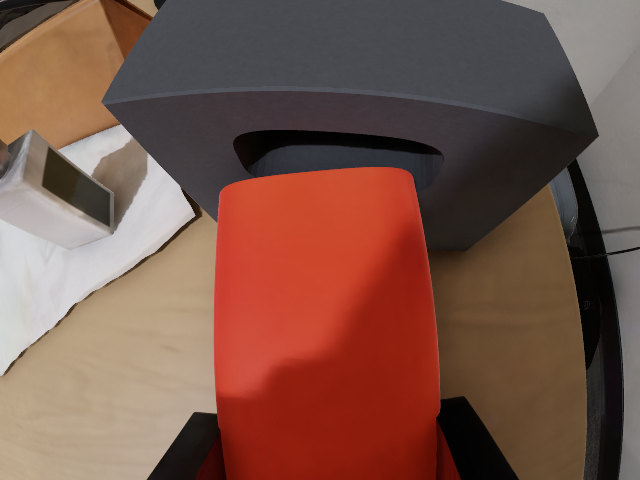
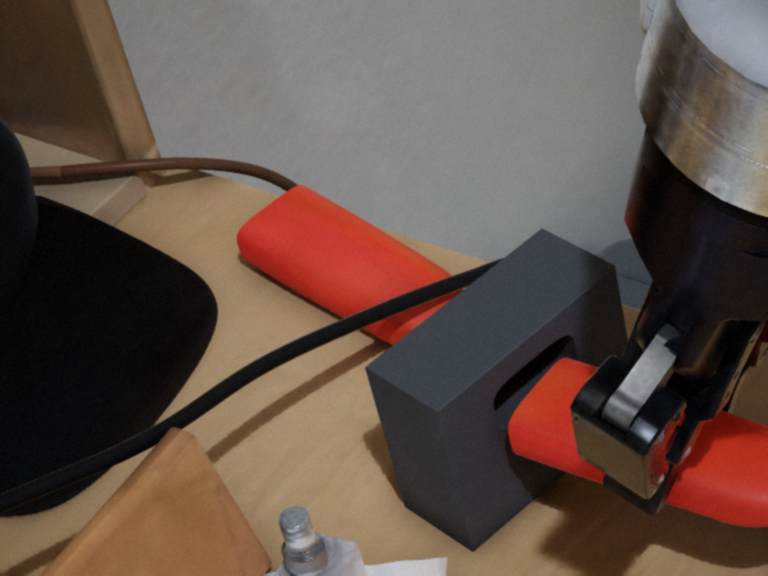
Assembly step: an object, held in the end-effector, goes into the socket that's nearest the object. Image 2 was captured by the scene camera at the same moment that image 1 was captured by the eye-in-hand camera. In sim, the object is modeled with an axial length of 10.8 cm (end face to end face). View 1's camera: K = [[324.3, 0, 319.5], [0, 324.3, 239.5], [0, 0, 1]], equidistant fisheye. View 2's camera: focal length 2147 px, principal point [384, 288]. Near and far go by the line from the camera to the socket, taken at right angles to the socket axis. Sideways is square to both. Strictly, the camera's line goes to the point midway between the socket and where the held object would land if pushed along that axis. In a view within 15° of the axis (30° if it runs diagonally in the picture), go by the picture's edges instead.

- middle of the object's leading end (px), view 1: [316, 194]
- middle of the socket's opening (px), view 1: [336, 163]
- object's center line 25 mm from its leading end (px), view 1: [323, 312]
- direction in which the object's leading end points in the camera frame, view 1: [-0.06, -0.94, 0.35]
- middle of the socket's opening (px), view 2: [536, 382]
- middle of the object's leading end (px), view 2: [540, 405]
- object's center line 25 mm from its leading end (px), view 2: [597, 424]
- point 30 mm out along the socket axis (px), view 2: [596, 416]
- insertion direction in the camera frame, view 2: [-0.66, -0.38, 0.64]
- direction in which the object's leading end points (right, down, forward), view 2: [-0.77, -0.24, 0.59]
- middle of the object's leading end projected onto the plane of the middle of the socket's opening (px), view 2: [530, 399]
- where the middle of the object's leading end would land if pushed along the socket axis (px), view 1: [319, 175]
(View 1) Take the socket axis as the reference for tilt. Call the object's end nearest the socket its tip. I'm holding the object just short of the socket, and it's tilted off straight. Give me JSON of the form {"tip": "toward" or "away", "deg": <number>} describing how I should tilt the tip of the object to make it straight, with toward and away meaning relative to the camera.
{"tip": "toward", "deg": 4}
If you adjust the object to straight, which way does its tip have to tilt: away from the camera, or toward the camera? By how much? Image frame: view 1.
Toward the camera, 4 degrees
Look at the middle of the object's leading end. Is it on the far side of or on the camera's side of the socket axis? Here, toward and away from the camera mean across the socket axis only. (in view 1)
far side
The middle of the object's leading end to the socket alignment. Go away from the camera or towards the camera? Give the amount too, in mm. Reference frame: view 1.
6.1 mm towards
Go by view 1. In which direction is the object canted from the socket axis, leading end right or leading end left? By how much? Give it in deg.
10 degrees left
